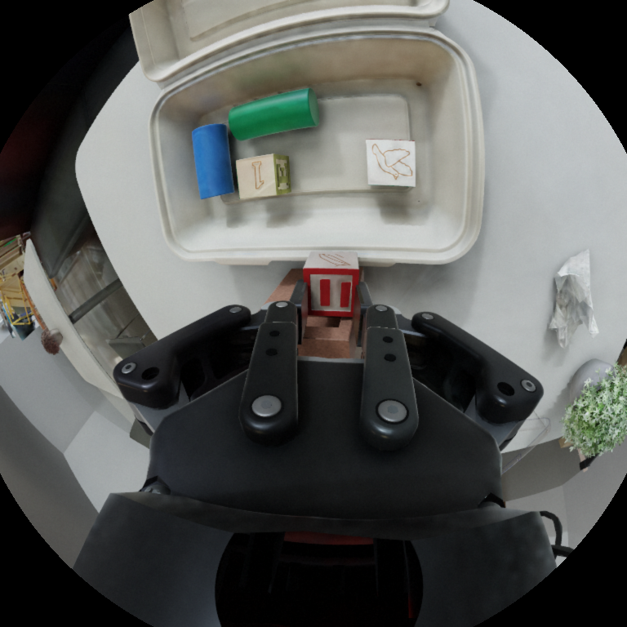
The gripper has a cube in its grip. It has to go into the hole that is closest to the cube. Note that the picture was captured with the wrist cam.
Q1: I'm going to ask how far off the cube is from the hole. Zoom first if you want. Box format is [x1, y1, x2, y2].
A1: [270, 190, 420, 340]
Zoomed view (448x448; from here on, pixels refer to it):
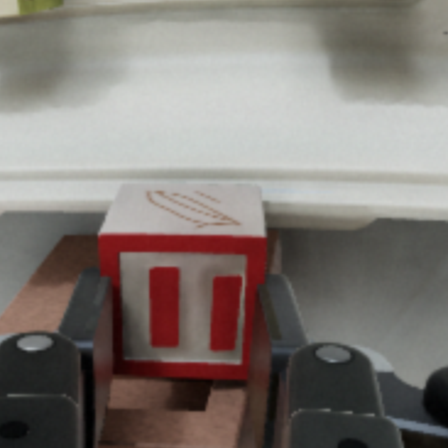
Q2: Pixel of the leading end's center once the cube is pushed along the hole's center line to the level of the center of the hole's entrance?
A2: (188, 354)
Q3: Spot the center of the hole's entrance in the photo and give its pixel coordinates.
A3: (138, 359)
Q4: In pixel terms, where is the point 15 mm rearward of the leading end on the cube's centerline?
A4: (186, 275)
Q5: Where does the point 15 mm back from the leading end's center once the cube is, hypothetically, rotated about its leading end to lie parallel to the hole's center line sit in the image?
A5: (179, 276)
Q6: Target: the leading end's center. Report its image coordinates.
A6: (186, 339)
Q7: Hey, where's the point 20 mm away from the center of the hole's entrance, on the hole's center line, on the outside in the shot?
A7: (125, 276)
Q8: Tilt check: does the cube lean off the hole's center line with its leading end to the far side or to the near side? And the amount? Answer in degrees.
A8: 1° to the near side
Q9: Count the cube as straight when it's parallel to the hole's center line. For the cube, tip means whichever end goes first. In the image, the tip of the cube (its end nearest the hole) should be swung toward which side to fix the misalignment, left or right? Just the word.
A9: right
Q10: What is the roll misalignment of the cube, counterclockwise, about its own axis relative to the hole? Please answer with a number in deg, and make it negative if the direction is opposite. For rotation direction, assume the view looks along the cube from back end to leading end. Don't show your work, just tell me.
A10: 8
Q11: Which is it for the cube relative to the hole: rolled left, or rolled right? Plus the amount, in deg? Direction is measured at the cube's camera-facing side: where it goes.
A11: 8° right
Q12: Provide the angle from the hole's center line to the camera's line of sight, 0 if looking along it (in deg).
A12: 58
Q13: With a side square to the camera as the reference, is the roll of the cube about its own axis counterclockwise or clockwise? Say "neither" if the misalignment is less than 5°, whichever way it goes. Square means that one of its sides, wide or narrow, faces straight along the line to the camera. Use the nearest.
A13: neither
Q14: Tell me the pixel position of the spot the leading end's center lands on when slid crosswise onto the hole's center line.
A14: (136, 344)
